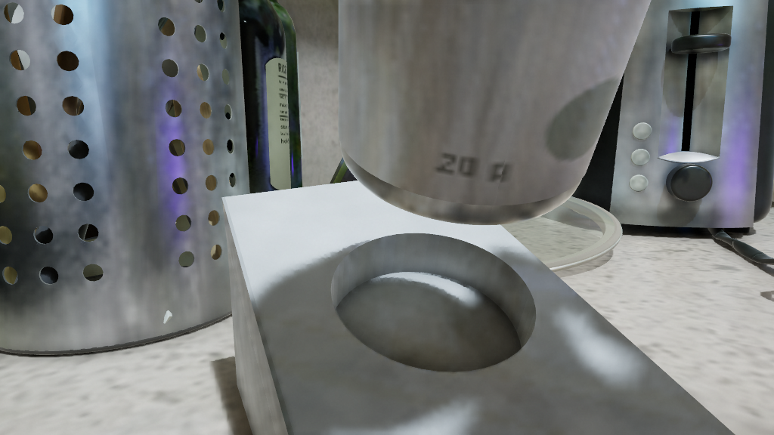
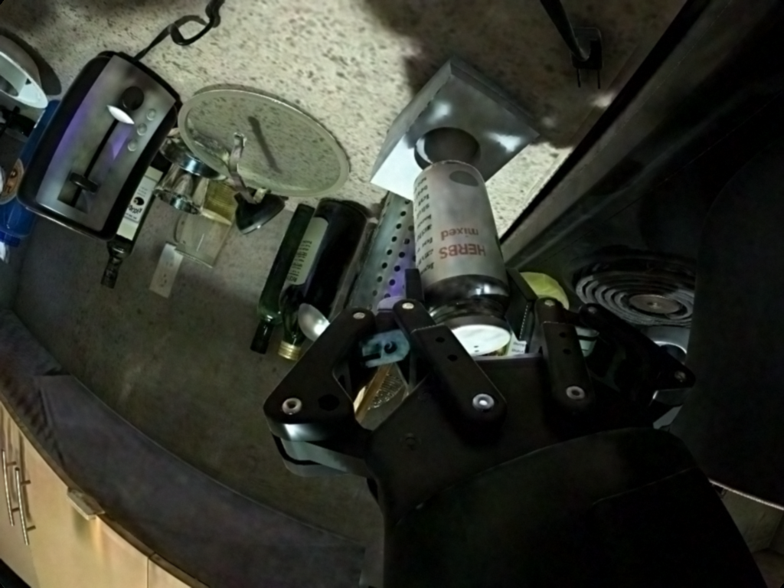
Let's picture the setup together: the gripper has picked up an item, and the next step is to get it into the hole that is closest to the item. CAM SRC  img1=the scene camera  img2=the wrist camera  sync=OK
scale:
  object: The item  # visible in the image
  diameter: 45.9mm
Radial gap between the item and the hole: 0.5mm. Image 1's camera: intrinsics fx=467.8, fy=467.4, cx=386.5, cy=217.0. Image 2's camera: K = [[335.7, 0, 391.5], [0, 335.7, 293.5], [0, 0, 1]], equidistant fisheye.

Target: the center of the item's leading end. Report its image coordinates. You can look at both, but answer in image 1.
(456, 161)

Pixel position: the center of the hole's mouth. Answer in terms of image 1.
(432, 289)

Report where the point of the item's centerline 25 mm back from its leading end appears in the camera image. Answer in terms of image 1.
(480, 28)

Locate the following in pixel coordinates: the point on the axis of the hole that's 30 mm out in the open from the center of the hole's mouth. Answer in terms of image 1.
(453, 174)

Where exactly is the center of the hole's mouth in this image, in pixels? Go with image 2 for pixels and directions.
(447, 154)

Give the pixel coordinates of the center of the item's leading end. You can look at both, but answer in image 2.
(448, 185)

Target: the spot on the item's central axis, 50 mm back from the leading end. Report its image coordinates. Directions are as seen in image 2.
(457, 247)

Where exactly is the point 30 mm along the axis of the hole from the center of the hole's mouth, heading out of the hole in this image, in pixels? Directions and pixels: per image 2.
(448, 182)

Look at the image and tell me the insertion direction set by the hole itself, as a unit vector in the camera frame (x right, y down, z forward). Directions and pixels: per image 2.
[0.09, -0.88, 0.46]

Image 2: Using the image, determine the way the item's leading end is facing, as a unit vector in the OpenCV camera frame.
[0.00, -0.87, 0.50]

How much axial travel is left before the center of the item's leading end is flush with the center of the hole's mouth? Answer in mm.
32.7 mm

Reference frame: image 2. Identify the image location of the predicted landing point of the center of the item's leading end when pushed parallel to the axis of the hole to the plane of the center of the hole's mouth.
(447, 154)

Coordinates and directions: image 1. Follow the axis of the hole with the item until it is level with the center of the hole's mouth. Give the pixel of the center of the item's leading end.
(433, 289)

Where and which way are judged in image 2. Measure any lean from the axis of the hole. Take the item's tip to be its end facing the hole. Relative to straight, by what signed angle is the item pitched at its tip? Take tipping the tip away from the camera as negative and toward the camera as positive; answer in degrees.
-2°

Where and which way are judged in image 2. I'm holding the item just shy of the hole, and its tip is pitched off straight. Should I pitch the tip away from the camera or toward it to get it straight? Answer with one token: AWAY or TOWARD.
TOWARD

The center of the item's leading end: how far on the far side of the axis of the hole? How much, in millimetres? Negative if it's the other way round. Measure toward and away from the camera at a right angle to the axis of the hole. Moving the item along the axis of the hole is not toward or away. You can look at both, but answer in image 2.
-0.1

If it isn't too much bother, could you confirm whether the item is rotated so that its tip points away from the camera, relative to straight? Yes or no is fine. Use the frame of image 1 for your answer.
Yes

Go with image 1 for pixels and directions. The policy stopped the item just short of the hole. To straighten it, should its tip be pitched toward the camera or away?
Its tip should be pitched toward the camera.
